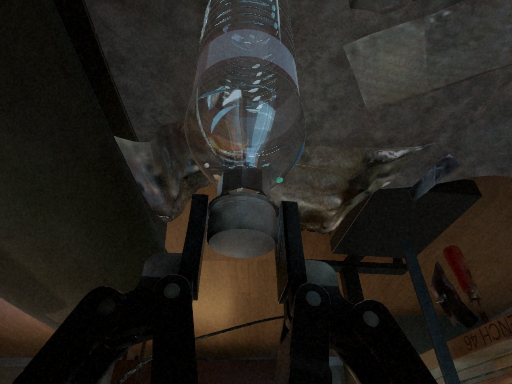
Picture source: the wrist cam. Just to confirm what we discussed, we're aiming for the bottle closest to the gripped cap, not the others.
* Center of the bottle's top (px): [243, 202]
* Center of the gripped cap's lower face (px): [243, 211]
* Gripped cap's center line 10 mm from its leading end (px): [242, 232]
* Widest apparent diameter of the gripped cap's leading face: 72 px
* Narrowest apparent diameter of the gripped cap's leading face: 37 px
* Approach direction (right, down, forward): [0.00, -0.79, 0.62]
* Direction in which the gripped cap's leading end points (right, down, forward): [0.01, -0.83, 0.56]
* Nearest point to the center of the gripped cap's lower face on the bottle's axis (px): [243, 216]
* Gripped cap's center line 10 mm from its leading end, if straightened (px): [242, 231]
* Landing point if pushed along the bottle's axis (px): [243, 196]
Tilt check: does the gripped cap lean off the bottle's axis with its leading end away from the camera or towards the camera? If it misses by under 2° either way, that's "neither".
Towards
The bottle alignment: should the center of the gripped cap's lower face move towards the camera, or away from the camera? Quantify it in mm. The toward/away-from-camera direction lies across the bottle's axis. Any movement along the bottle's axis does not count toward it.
4.3 mm away
